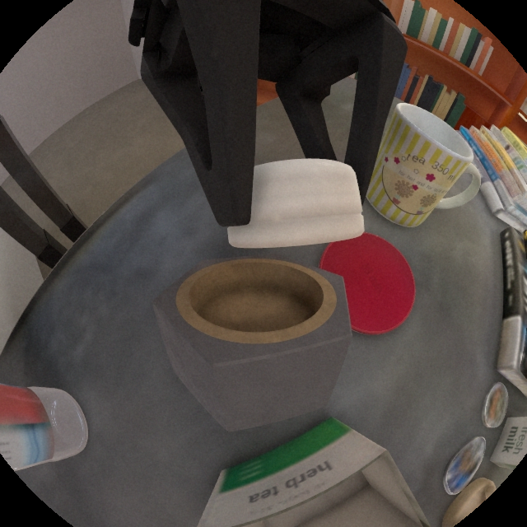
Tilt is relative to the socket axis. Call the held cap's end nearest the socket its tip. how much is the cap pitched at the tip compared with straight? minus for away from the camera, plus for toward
+11°
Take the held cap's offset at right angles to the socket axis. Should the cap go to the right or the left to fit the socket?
It should go to the left.
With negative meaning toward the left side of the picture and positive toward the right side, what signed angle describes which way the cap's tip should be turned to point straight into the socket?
-8°
